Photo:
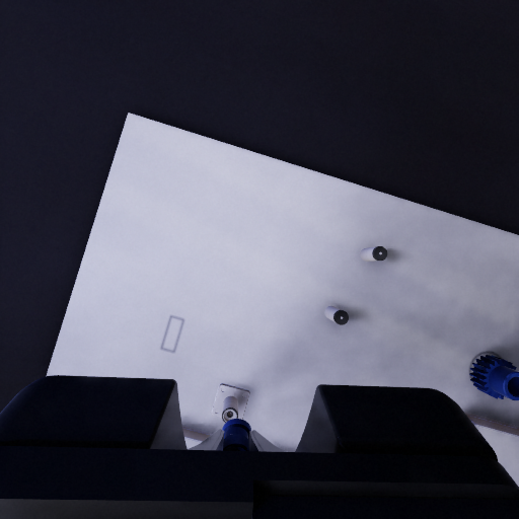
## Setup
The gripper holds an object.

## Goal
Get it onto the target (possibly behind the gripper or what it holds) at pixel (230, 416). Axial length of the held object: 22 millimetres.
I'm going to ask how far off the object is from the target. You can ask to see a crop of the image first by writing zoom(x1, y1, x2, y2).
zoom(180, 360, 290, 470)
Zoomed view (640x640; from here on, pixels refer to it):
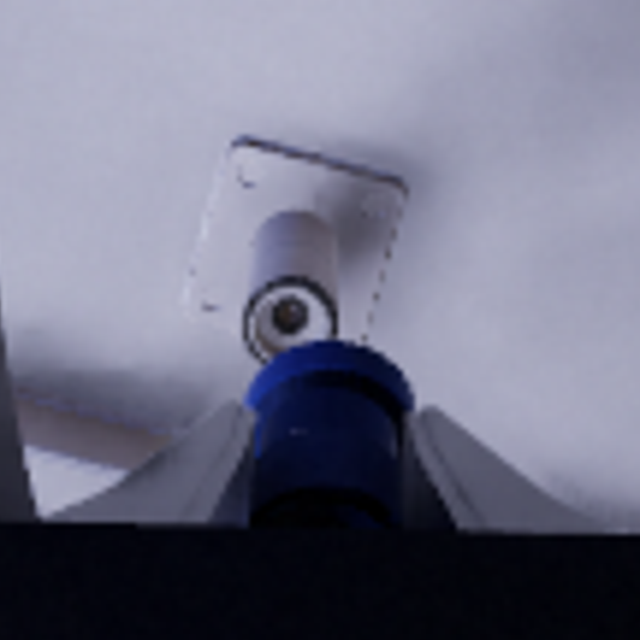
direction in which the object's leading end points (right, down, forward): [-0.04, -0.25, 0.97]
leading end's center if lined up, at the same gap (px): (285, 403)
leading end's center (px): (329, 408)
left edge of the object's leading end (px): (242, 406)
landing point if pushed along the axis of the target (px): (330, 331)
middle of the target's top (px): (289, 327)

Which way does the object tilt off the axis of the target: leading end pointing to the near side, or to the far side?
near side
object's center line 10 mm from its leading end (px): (325, 508)
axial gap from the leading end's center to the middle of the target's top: 12.9 mm

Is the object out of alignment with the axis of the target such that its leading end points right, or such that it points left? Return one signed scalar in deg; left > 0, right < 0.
-1
